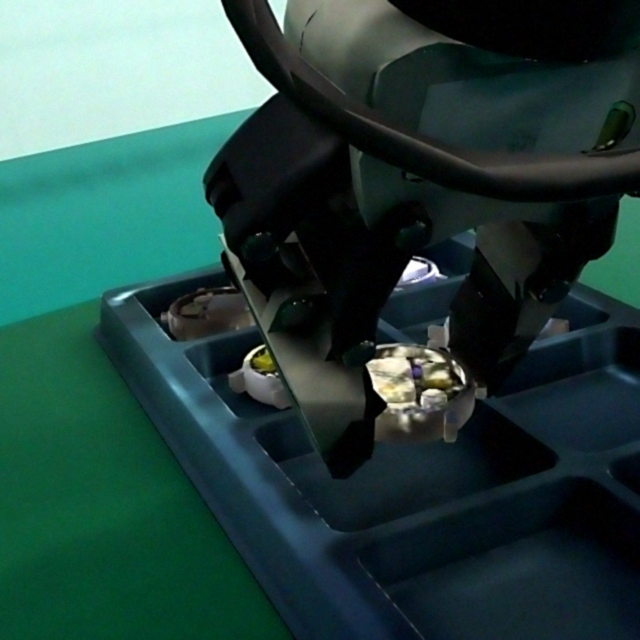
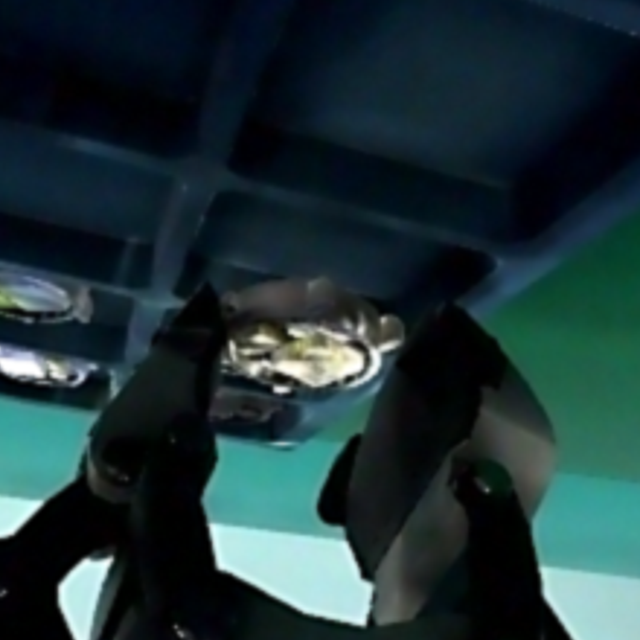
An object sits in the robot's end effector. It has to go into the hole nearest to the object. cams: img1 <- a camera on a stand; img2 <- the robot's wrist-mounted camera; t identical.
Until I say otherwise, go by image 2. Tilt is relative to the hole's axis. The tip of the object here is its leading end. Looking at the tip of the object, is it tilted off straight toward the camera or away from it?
Away
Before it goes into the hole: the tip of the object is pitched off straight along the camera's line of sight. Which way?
Away from the lens
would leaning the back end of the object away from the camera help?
yes
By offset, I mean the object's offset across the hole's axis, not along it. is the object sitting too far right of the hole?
no
